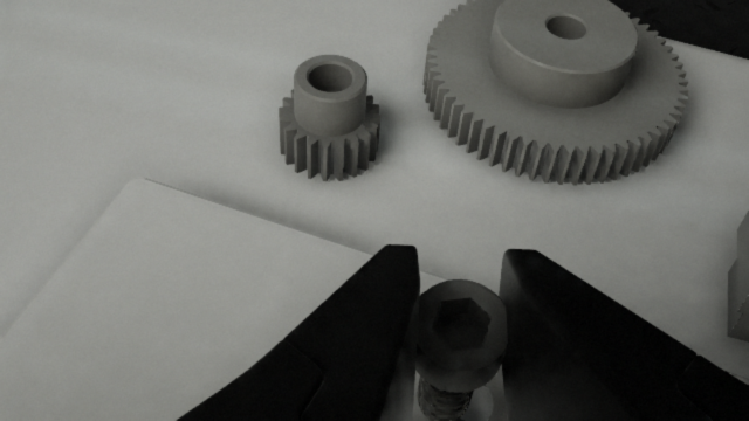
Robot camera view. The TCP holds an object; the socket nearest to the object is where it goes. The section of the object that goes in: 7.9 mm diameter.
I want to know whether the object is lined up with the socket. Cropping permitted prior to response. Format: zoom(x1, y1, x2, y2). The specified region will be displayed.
zoom(300, 171, 550, 421)
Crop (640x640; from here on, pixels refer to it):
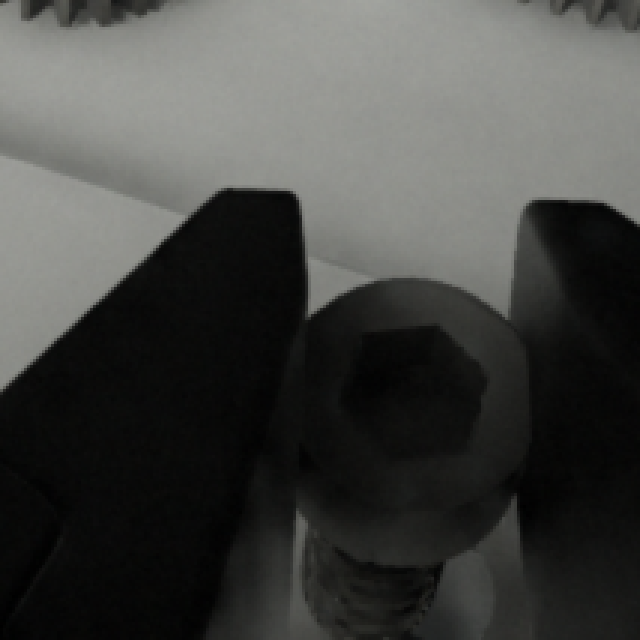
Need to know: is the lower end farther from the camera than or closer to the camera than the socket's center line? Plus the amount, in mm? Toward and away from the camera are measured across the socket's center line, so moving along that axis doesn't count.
5.1 mm closer
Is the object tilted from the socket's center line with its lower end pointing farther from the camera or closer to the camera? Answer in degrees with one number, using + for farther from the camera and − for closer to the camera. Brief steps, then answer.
If it were straight, the object would be seen about 30° from end-on
It's seen about 19° from end-on
Its top leans 30 - 19 = 11° closer to the camera, so its lower end points farther from the camera
=> 11
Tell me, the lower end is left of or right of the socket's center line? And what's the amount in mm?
3.4 mm left
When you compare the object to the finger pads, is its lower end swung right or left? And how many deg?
0°
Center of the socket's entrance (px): (422, 589)
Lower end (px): (366, 580)
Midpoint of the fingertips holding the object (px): (377, 292)
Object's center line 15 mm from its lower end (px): (389, 489)
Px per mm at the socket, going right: 16.1
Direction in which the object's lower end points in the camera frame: [-0.01, 0.51, 0.86]
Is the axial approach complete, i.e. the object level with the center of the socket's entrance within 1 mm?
No
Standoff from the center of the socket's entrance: 8.0 mm
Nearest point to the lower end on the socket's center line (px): (440, 524)
